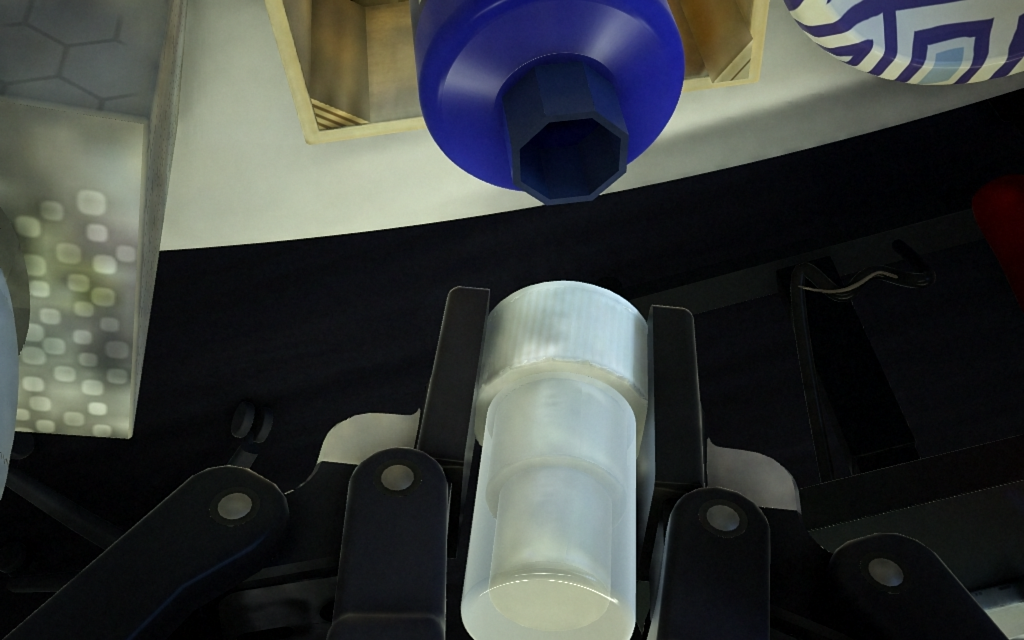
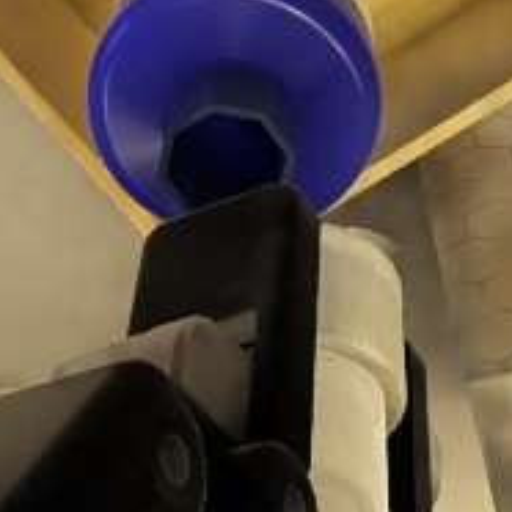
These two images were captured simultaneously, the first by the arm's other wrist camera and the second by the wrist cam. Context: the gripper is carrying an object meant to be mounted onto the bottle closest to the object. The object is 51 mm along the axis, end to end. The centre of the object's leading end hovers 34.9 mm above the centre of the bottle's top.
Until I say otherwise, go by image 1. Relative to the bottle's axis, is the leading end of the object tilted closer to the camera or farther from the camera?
farther
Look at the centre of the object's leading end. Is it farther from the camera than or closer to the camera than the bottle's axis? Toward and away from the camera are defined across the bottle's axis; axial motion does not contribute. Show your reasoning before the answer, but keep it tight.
Image 1: leading end at (566, 347), bottle at (569, 160)
Image 2: leading end at (293, 294), bottle at (226, 167)
Let g be the gap along the axis, d the offset away from image 1's camera, and s the offset to the right in image 1
s ≈ -7.2 mm
In image 1 it looks 28.8 mm out along the axis: 0.67 g + 0.74 d + 0.02 s = 28.8
In image 2 it looks 15.3 mm out along the axis: 0.47 g - 0.67 d - 0.57 s = 15.3
Solving: g = 34.7 mm, d = 7.7 mm
Final answer: farther
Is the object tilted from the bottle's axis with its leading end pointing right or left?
right
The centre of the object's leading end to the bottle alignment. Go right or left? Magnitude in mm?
right, 7.2 mm
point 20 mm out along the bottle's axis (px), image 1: (588, 240)
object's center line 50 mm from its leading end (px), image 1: (547, 618)
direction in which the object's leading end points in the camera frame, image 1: [0.09, -0.65, 0.75]
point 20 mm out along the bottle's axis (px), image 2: (218, 233)
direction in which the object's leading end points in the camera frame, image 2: [0.06, -0.67, 0.74]
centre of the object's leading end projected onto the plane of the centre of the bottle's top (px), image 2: (293, 168)
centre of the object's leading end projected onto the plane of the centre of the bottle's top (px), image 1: (537, 200)
